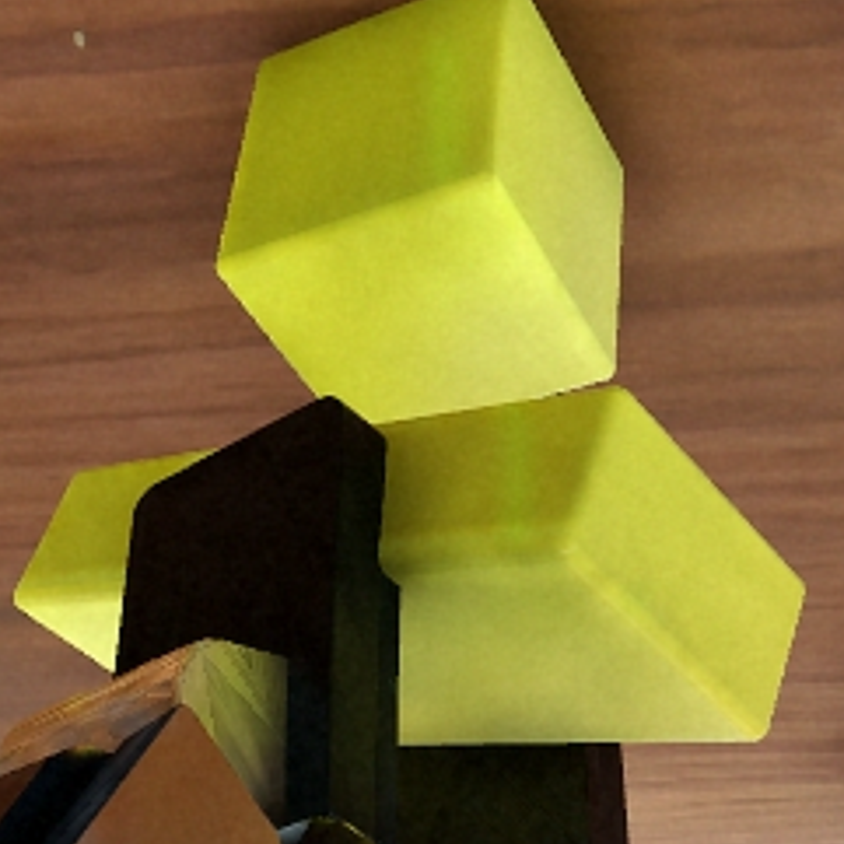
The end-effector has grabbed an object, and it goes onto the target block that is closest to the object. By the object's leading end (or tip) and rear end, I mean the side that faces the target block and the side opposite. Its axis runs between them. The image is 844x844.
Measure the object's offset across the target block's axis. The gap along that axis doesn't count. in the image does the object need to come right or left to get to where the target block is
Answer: left
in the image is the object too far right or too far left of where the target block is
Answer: too far right
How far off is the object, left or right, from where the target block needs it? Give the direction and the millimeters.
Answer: 2.1 mm right
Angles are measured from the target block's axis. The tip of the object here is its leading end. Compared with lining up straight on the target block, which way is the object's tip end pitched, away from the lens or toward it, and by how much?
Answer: Toward the lens, 10°
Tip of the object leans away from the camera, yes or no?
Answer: No
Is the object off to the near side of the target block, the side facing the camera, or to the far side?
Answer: near
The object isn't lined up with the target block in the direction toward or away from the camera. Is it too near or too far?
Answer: Too near
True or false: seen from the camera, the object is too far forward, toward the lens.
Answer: True
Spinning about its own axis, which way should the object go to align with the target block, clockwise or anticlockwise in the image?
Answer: It should go clockwise.
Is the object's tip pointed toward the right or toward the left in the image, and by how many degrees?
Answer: Toward the right, 11°
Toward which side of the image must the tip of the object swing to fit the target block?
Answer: Left
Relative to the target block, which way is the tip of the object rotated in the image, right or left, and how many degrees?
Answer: Right, 11 degrees
